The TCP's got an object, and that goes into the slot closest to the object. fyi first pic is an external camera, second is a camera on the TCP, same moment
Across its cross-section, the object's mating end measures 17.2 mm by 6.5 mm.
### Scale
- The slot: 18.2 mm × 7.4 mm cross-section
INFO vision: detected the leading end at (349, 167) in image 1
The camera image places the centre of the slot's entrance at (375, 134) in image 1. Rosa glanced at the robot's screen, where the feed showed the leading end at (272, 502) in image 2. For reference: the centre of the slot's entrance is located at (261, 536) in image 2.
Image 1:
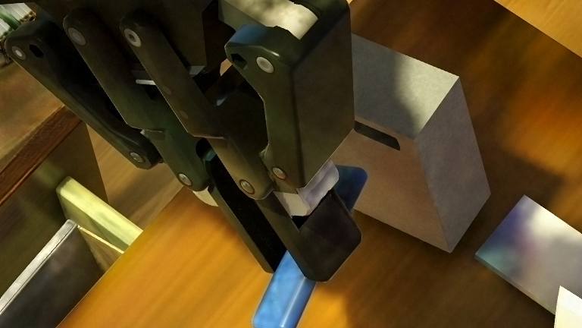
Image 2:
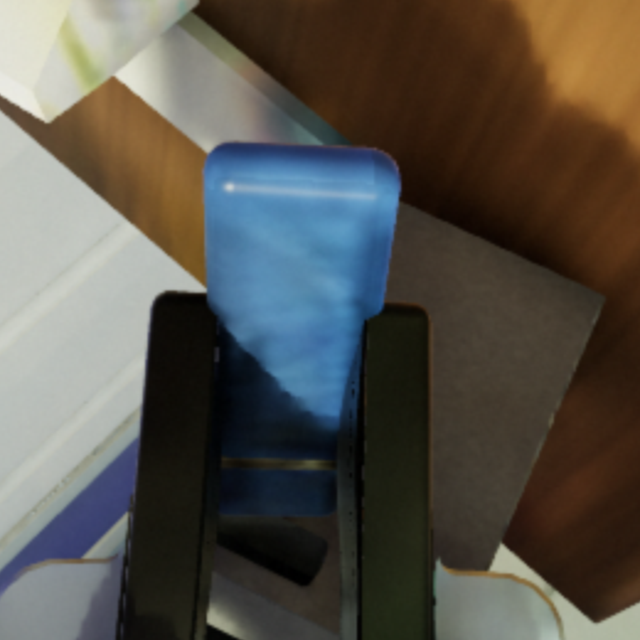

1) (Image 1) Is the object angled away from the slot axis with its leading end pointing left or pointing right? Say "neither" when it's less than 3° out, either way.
left
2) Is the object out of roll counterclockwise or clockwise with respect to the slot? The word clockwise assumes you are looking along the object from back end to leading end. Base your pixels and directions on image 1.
counterclockwise
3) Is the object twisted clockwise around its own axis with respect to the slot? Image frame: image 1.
no
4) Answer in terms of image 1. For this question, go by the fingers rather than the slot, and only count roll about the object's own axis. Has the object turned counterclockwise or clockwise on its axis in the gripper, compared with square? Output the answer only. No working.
counterclockwise
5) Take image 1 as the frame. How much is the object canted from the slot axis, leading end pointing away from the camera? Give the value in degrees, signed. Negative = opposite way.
-5
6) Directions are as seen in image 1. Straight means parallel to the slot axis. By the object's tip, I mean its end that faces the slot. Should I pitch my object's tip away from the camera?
Yes.
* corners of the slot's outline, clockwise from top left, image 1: (348, 117), (397, 138), (401, 152), (353, 131)
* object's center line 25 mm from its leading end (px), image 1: (314, 238)
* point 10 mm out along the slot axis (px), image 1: (357, 159)
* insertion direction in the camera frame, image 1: [0.56, -0.75, 0.35]
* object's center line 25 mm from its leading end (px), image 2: (287, 383)
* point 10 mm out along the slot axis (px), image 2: (266, 511)
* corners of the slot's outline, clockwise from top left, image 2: (215, 484), (333, 543), (309, 591), (188, 529)
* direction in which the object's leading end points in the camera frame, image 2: [-0.10, 0.61, 0.79]
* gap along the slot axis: 13.6 mm
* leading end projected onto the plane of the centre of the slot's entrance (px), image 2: (264, 538)
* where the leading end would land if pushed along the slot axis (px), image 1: (373, 134)
